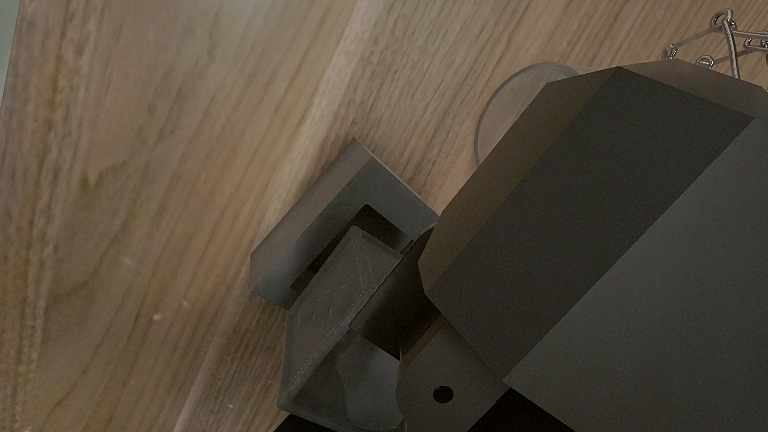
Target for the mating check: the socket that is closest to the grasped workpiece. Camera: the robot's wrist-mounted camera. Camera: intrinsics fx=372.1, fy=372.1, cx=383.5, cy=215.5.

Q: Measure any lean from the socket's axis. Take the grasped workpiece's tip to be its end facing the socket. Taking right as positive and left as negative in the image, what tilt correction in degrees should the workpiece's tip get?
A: -5°
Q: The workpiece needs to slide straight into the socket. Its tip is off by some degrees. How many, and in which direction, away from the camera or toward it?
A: 8 degrees, away from the camera.
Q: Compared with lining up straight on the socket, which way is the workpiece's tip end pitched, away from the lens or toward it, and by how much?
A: Away from the lens, 8°
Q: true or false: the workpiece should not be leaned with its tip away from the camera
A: true
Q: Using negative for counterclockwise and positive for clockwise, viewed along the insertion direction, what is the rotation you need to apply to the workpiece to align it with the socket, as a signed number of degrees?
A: +6°
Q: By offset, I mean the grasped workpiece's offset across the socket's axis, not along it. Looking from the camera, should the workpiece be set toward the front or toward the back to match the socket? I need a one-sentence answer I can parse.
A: It should be set toward the front.
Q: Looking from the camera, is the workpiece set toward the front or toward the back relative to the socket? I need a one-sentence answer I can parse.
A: It is set toward the back.
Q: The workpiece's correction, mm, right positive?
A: 5.5 mm
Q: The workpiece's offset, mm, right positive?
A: -5.5 mm
